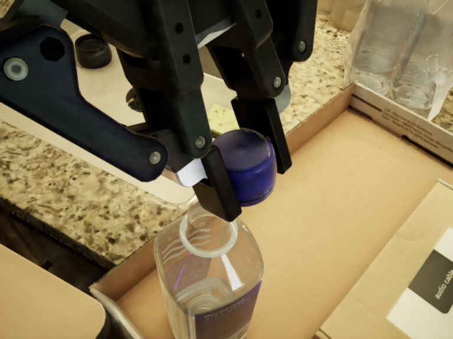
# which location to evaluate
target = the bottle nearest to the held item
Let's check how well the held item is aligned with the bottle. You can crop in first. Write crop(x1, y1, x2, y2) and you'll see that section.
crop(140, 100, 320, 280)
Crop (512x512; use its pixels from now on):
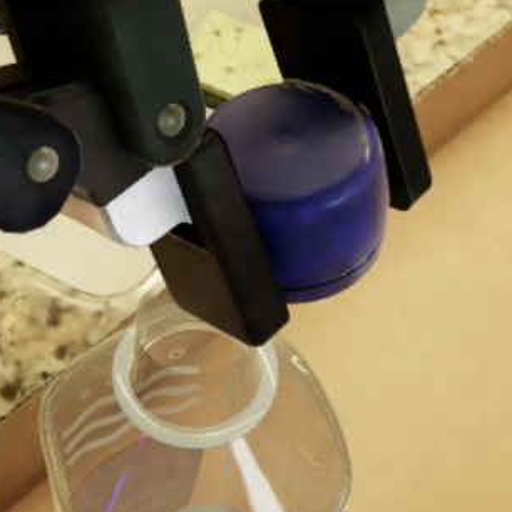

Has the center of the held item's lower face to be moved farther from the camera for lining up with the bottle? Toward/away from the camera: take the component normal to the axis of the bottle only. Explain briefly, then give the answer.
Lower end at x=294, y=234, bottle at x=196, y=319
Gap along the axis ≈ 31.8 mm
Pushed straight on, it lands at x=281, y=338
Its miss has a component of 12.3 px closer to the camera
Scale that way ≈ 4.56 px/mm
Offset = 12.3 / 4.56 = 2.7 mm
=> yes

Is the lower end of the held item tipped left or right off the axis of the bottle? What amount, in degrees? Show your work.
Lower end at x=294, y=234
20 mm back along its center line: x=285, y=147
If it were straight, that would be at x=305, y=152
The difference has a component of 20.2 px left
At about 6.71 px/mm, that's 20.2 / 6.71 = 3.0 mm
Its tail end leans asin(3.0 / 20) = 9° that way, so its lower end points right
=> right, 9°

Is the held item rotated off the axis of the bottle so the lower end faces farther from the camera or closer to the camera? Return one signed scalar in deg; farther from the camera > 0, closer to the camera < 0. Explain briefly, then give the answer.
Lower end at x=294, y=234
20 mm back along its center line: x=285, y=147
If it were straight, that would be at x=305, y=152
The difference has a component of 4.5 px farther from the camera
At about 4.99 px/mm, that's 4.5 / 4.99 = 0.9 mm
Its tail end leans asin(0.9 / 20) = 3° that way, so its lower end points closer to the camera
=> -3

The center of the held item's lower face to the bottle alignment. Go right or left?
left
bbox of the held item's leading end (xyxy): [205, 168, 386, 307]
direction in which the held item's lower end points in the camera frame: [0.10, 0.67, 0.73]
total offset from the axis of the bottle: 16.2 mm
